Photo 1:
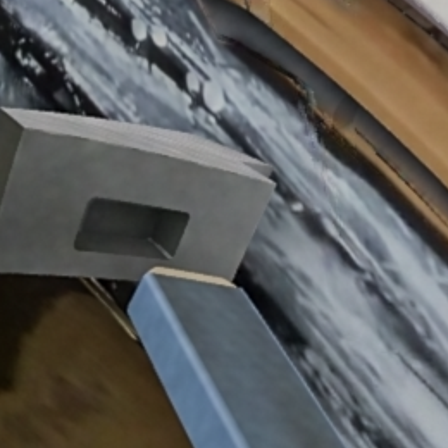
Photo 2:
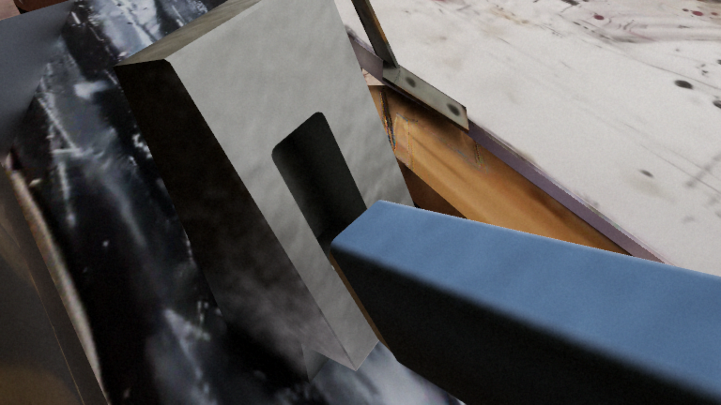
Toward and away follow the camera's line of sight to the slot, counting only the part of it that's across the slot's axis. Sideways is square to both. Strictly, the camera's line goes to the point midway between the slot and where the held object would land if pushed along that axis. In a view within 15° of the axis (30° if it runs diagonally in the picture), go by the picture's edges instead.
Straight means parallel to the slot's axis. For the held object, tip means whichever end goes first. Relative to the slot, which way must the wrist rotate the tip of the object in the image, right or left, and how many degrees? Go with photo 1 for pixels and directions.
Left, 11 degrees
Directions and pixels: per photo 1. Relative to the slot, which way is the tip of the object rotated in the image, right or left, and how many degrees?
Right, 11 degrees
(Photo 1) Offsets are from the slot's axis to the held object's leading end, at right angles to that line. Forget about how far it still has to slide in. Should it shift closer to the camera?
Yes
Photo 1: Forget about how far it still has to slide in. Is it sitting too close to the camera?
No
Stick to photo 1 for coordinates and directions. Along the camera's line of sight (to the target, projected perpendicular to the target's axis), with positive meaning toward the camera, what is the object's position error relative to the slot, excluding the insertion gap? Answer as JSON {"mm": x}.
{"mm": -17}
